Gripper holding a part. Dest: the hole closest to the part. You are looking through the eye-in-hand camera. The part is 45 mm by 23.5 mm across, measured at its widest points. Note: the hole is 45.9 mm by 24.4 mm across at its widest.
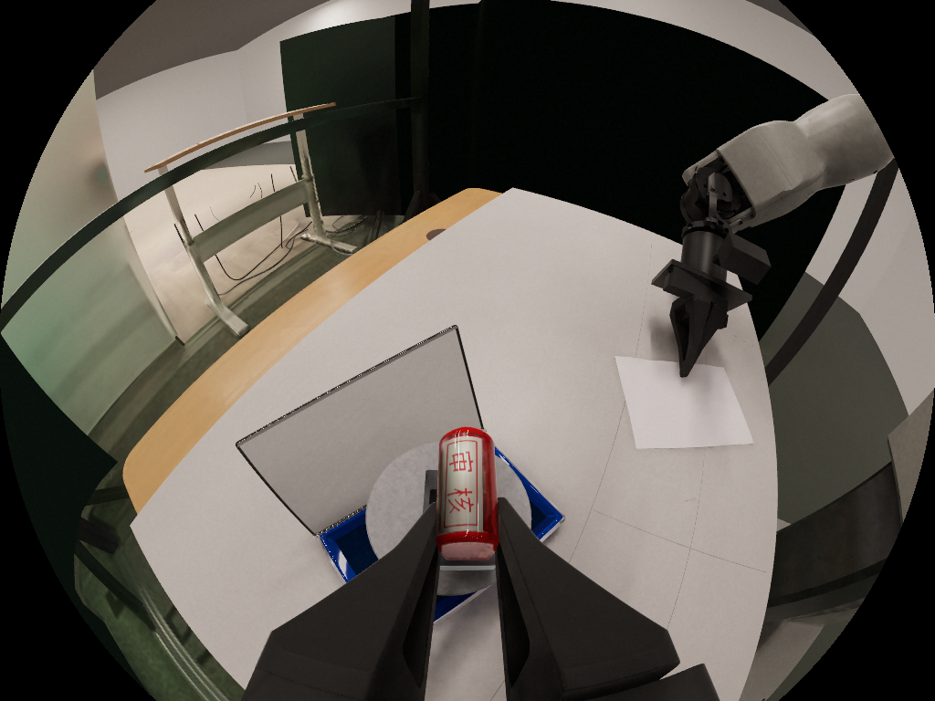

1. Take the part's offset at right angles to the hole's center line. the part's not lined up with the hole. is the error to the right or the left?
to the right

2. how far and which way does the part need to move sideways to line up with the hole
8.5 mm left

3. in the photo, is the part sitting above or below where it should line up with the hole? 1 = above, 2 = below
2

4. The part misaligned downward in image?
Yes

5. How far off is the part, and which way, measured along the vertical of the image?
5.9 mm toward the bottom

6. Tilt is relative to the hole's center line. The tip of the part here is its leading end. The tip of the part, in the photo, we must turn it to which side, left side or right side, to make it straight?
left

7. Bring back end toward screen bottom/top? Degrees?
Toward screen bottom, 2°
